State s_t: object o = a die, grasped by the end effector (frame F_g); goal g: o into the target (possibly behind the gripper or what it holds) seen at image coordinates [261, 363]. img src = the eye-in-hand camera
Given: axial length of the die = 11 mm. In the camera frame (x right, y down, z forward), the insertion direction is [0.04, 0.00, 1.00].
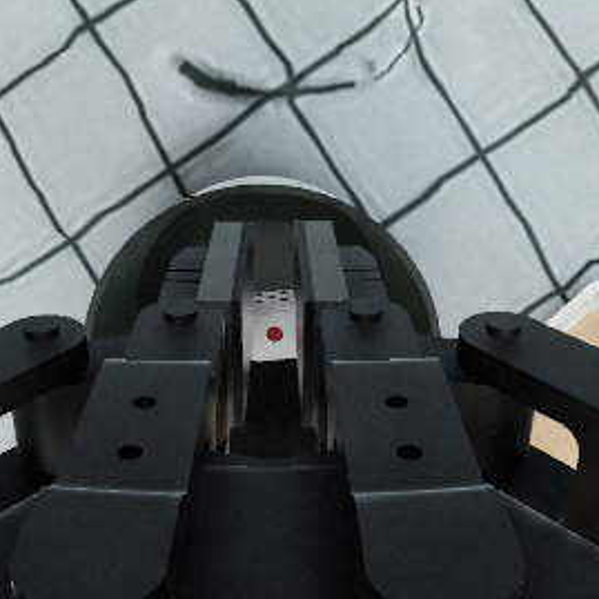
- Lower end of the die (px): (275,316)
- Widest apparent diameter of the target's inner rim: 343 px
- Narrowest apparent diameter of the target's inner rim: 322 px
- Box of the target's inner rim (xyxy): [90, 192, 433, 515]
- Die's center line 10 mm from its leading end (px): (274,332)
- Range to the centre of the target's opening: 18.0 cm
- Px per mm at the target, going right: 4.9
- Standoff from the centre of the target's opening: 6 mm
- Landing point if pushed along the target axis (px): (274,308)

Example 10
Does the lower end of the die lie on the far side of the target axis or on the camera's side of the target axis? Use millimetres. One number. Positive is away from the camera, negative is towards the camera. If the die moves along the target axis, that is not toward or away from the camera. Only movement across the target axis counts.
-12

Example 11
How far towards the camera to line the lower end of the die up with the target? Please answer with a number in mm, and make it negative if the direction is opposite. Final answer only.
-12

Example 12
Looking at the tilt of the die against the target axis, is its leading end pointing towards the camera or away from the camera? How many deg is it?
3 degrees towards

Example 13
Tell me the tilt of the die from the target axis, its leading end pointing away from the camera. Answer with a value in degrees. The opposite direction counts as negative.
-3

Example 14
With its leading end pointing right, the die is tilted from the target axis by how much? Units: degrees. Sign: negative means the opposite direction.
1
